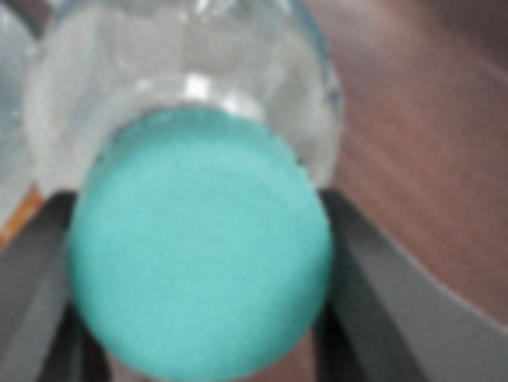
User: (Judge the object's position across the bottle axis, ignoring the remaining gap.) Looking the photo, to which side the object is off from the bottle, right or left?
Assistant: Right
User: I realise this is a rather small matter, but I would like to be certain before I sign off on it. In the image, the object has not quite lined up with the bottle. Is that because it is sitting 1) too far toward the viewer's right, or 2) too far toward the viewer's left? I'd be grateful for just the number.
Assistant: 1
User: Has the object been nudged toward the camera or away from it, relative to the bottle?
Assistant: Away from it
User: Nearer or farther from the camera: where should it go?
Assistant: nearer
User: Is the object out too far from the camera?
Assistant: Yes
